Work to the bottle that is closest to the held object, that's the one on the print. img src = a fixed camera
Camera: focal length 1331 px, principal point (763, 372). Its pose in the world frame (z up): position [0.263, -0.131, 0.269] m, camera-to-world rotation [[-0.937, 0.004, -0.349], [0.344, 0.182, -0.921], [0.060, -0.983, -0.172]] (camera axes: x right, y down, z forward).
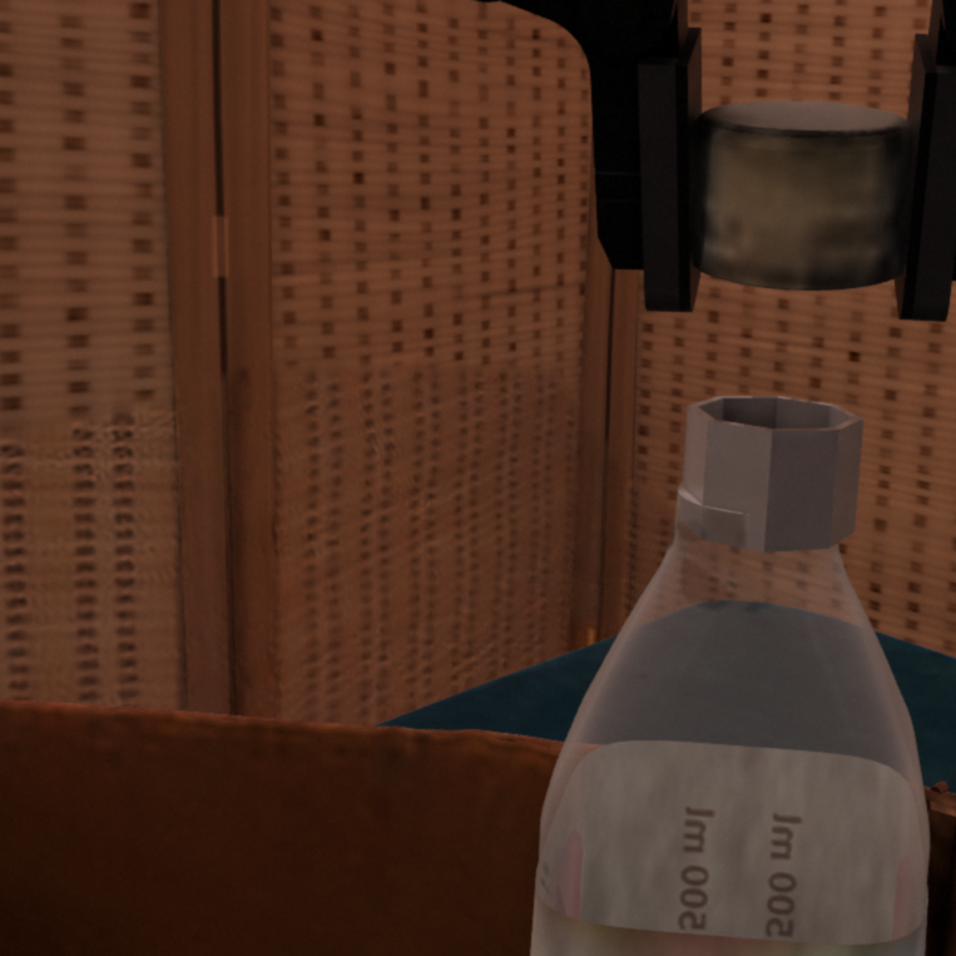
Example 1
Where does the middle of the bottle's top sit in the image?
(775, 411)
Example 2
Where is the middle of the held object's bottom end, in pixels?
(798, 260)
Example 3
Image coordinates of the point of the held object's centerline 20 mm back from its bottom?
(803, 124)
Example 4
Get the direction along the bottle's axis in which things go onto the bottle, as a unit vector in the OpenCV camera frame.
[-0.06, 0.98, 0.17]
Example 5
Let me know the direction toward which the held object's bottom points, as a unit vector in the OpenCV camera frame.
[-0.03, 0.94, 0.34]
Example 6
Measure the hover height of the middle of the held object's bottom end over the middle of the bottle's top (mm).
22.9 mm
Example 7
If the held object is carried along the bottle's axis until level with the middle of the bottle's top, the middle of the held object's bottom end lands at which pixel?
(788, 411)
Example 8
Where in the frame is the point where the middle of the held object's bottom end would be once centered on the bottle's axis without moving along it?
(784, 260)
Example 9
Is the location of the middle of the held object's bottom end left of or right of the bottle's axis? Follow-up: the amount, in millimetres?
Right, 2.1 mm
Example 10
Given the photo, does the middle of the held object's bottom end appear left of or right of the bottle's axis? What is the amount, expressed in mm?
Right, 2.1 mm
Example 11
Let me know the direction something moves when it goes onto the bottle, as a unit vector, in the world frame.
[0.00, 0.00, -1.00]
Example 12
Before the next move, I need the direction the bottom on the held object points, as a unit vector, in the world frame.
[-0.09, -0.15, -0.99]
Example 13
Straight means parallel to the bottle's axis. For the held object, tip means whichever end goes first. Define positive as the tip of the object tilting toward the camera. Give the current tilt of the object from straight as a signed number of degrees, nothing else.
-10
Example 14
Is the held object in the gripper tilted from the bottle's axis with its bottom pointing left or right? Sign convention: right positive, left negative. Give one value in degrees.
2
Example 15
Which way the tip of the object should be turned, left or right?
It should be turned to the left.
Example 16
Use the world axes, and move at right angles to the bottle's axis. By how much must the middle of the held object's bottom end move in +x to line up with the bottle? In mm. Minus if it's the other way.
2.2
